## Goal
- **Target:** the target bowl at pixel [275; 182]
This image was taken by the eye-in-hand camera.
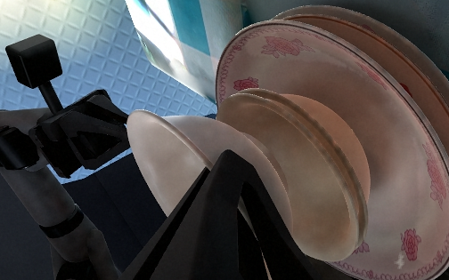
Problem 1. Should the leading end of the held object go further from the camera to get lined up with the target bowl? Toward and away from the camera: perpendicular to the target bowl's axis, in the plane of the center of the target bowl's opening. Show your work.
Leading end at [255, 170], target bowl at [275, 182]
Gap along the axis ≈ 10.7 mm
Pushed straight in, it lands at [269, 160]
Its miss has a component of 8.6 px nearer to the camera
Scale that way ≈ 0.77 px/mm
Offset = 8.6 / 0.77 = 11.2 mm
Final answer: Yes
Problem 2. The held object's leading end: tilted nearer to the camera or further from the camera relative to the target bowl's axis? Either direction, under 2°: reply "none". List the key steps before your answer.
If it were straight, the held object would be seen about 66° from end-on
It's seen about 62° from end-on
Its rear end leans 66 - 62 = 4° nearer to the camera, so its leading end points further from the camera
Final answer: Further
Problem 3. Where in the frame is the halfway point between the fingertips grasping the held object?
[231, 163]
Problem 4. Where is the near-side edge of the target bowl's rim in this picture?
[319, 153]
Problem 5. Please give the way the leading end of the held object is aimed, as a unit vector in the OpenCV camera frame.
[0.73, -0.52, 0.44]
